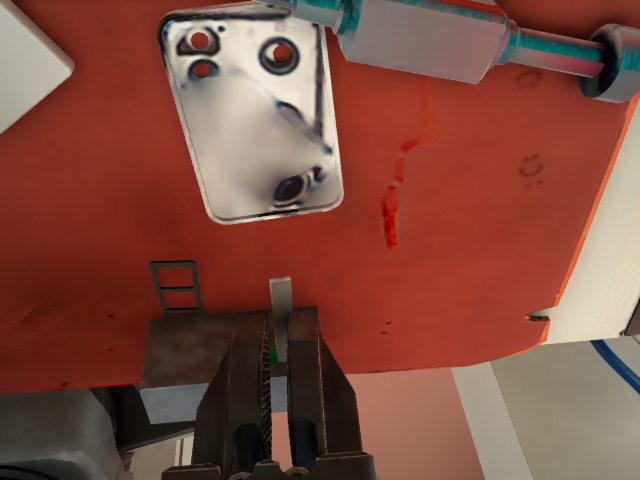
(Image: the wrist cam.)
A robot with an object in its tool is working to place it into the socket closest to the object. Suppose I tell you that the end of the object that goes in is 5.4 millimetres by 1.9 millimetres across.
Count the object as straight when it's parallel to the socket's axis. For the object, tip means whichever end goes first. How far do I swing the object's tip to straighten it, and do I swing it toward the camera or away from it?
9°, away from the camera
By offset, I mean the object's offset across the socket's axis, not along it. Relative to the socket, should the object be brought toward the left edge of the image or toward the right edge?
It should be brought toward the left edge.
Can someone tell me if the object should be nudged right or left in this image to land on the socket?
It should be nudged left.
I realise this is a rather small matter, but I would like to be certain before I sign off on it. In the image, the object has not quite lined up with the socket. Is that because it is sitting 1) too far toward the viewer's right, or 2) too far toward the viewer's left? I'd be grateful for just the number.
1
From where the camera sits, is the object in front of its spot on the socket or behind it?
in front
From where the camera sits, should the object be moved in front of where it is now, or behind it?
behind
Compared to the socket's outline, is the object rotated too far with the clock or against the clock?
against
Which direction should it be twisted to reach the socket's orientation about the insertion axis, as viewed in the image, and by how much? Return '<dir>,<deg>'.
clockwise,13
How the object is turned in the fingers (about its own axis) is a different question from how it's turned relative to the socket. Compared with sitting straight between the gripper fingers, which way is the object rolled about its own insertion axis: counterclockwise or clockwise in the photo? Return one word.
counterclockwise
